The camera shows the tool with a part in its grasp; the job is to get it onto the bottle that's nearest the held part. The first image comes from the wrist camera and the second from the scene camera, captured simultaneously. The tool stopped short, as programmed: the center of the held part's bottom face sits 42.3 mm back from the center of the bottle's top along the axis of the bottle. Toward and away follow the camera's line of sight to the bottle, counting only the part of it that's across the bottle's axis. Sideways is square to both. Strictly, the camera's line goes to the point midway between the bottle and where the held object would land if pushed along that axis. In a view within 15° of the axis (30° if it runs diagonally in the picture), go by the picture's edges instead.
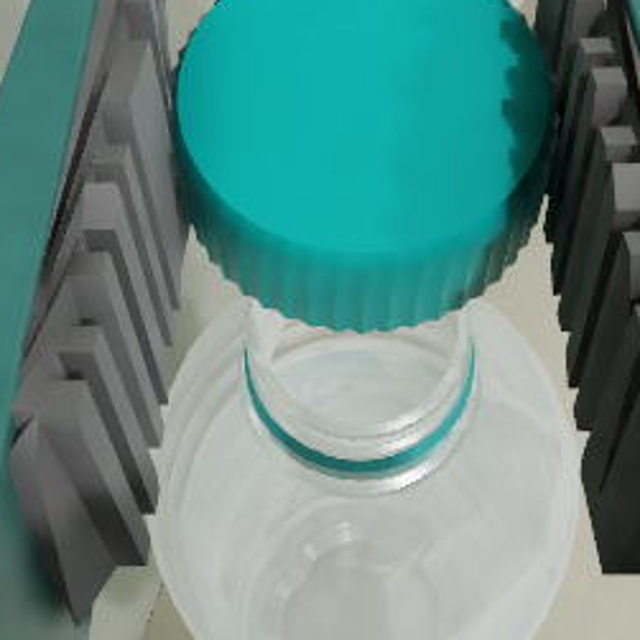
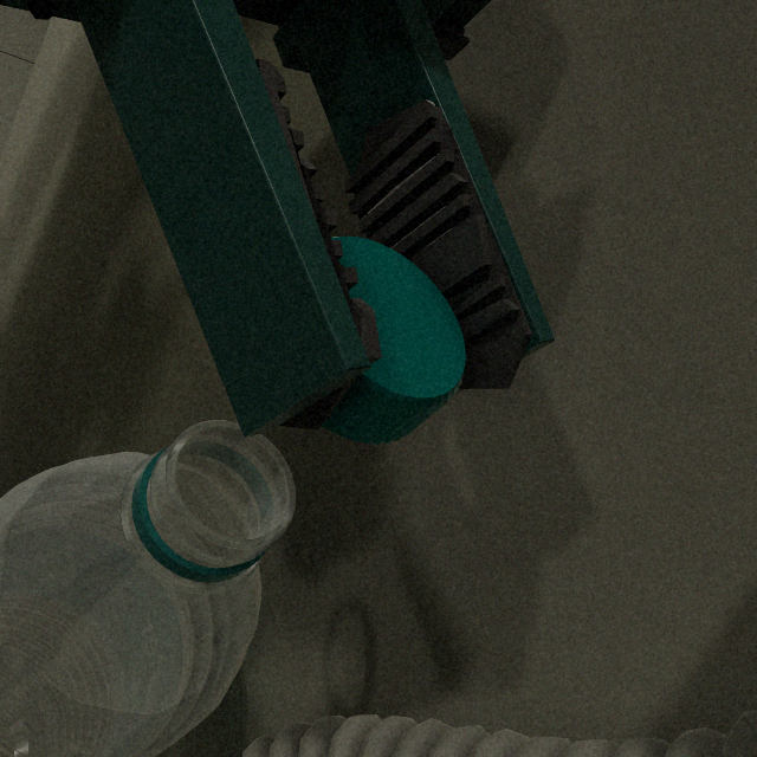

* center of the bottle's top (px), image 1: [358, 320]
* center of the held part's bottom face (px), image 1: [362, 160]
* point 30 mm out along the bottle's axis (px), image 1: [356, 206]
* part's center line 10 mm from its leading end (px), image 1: [362, 97]
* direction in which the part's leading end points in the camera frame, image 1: [0.02, 0.57, 0.82]
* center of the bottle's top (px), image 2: [235, 480]
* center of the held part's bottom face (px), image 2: [347, 355]
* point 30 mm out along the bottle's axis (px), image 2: [314, 403]
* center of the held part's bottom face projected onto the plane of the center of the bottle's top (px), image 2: [230, 472]
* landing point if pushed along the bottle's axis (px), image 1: [363, 334]
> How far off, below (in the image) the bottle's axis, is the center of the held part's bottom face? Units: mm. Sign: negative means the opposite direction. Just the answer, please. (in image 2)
-1.8
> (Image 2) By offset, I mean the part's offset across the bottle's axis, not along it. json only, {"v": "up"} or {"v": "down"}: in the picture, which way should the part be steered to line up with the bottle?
{"v": "down"}
